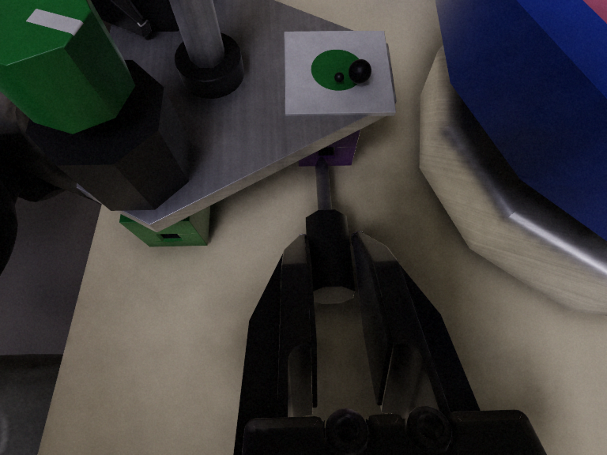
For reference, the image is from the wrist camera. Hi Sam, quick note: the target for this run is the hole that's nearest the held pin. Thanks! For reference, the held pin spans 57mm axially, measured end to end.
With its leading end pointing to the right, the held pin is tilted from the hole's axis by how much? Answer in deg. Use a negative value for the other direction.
-1
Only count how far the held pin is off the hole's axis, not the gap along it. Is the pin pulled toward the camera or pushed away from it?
pushed
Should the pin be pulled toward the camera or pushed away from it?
pulled
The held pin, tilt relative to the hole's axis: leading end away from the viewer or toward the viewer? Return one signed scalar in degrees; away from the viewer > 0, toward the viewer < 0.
11
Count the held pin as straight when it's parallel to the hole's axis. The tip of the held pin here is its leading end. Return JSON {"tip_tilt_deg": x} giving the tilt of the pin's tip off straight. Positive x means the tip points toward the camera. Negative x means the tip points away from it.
{"tip_tilt_deg": -11}
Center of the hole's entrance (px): (326, 152)
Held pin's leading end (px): (320, 158)
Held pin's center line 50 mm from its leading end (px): (330, 275)
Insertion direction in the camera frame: [-0.02, -0.93, 0.36]
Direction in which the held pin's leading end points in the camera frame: [-0.03, -0.84, 0.54]
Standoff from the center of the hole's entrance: 1.1 mm
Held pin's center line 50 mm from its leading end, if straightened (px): (326, 284)
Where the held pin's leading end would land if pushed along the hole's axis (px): (320, 155)
